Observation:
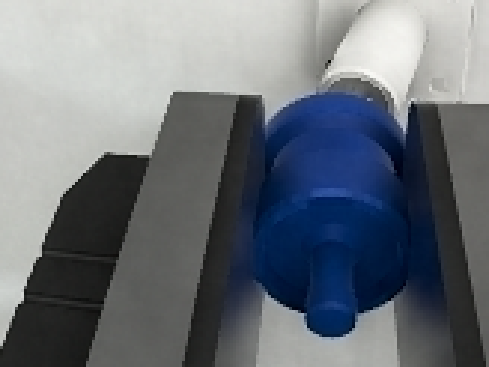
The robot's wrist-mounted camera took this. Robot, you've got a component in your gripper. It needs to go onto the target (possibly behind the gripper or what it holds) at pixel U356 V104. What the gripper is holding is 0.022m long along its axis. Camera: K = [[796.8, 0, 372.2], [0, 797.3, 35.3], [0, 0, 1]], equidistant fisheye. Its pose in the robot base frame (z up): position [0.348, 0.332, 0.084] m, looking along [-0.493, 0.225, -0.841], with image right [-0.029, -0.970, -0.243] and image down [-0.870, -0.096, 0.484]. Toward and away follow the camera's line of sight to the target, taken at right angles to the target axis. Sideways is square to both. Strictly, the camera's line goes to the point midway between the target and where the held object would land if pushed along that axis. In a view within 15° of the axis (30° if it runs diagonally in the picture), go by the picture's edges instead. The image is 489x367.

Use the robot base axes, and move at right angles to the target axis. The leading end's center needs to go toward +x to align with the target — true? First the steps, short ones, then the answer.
Move to the right ≈ -0.2 mm, along [-0.38, -0.92, 0.00]
Move further from the camera ≈ -2.1 mm, along [-0.92, 0.38, 0.00]
x: -0.2 × -0.38 + -2.1 × -0.92 = 2.0 mm
=> yes
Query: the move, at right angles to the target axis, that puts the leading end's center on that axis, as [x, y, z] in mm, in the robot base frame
[2.0, -0.6, 0.0]
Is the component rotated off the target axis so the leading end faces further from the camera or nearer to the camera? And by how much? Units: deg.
12° further
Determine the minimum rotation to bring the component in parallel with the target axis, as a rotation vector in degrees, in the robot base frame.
[-16, -6, 0]
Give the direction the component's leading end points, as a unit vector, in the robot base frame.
[-0.10, 0.28, -0.96]
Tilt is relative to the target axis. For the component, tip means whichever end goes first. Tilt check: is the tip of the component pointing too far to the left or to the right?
left
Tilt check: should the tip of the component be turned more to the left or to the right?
right
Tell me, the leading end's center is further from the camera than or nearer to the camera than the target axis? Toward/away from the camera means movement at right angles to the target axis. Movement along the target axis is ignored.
further
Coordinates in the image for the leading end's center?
[333, 158]
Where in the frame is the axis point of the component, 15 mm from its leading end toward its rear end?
[331, 263]
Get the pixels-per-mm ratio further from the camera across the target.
8.2
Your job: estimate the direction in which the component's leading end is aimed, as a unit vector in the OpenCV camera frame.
[-0.03, -0.40, 0.92]
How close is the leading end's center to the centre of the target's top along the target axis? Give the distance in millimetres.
6.1 mm
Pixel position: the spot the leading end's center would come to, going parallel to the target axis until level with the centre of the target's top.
[350, 121]
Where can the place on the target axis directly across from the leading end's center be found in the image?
[338, 141]
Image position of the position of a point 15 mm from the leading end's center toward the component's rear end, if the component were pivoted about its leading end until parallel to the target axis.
[279, 273]
